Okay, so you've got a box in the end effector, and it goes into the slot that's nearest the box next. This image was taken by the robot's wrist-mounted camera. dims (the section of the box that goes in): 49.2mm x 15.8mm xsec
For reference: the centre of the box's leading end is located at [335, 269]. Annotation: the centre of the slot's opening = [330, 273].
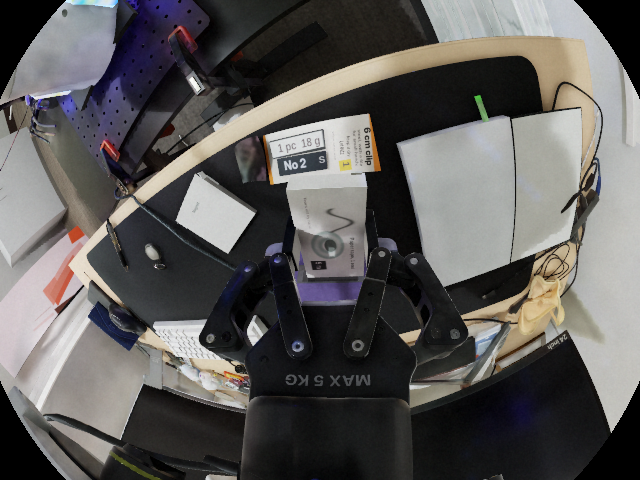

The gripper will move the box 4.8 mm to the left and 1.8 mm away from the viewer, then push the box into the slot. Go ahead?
Yes. It's already straight, so go ahead.

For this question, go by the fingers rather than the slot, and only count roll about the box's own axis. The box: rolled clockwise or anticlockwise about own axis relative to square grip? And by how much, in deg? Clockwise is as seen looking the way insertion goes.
0 degrees
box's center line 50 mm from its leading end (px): [331, 229]
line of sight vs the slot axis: 34 degrees
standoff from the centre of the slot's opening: 7.1 mm
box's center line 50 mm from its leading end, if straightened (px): [330, 230]
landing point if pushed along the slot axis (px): [335, 274]
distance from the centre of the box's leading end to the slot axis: 5.2 mm
